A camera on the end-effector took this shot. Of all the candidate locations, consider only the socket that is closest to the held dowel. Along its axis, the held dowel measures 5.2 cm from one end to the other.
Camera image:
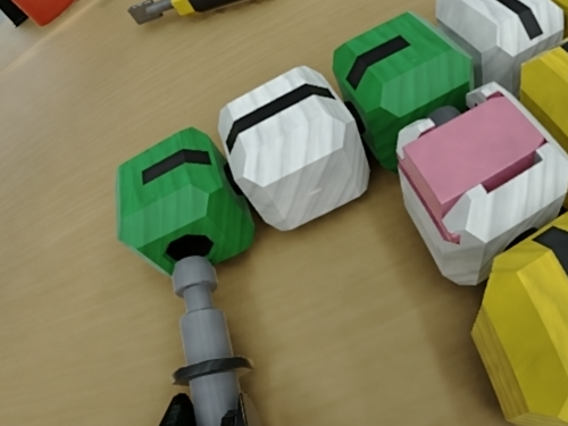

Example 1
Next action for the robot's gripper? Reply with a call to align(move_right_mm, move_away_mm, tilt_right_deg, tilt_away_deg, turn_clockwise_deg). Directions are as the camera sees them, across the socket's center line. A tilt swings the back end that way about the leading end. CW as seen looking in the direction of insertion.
align(0.1, -0.2, 0, -7, 0)
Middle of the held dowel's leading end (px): x=191, y=262
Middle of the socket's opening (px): x=189, y=250
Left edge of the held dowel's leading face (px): x=173, y=266
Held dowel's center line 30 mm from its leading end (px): x=215, y=390
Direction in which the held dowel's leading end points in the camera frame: [-0.15, -0.81, 0.57]
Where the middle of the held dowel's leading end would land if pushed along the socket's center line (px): x=189, y=250
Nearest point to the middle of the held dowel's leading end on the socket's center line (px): x=192, y=262
